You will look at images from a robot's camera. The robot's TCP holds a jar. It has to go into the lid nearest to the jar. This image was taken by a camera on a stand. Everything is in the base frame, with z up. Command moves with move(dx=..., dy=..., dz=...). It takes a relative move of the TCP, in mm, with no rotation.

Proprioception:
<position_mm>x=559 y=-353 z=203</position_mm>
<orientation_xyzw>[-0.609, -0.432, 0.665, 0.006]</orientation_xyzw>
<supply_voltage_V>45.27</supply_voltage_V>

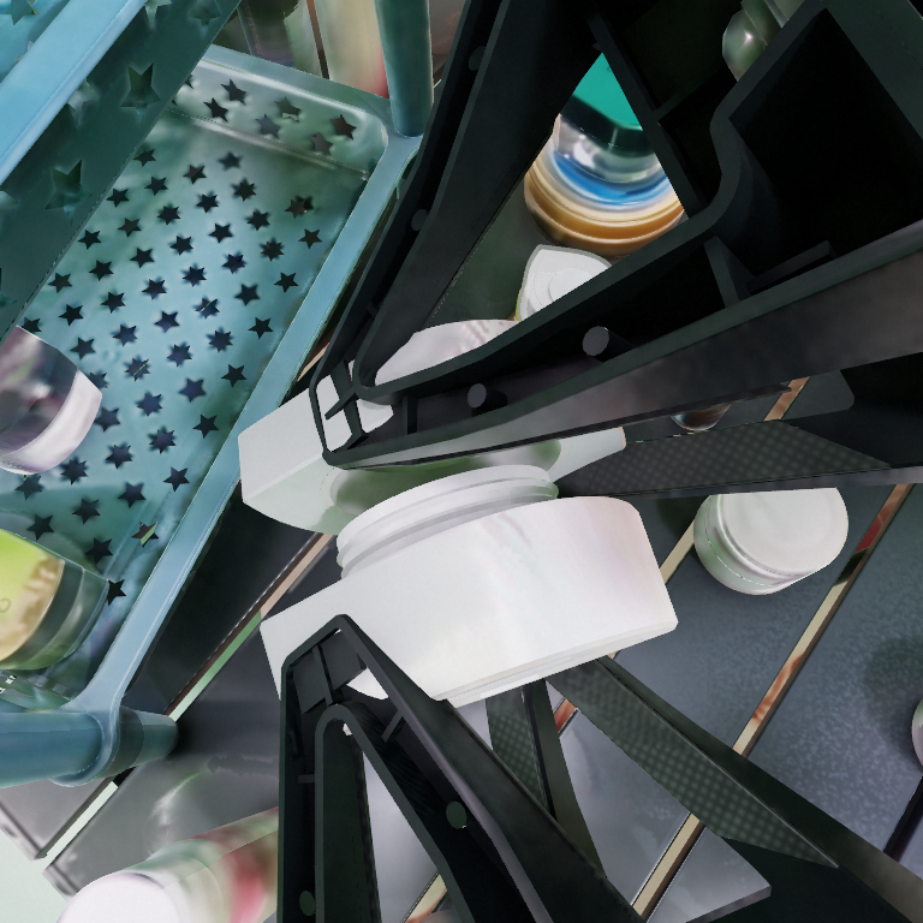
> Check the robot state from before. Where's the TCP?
x=559 y=-353 z=203

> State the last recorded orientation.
[-0.609, -0.432, 0.665, 0.006]
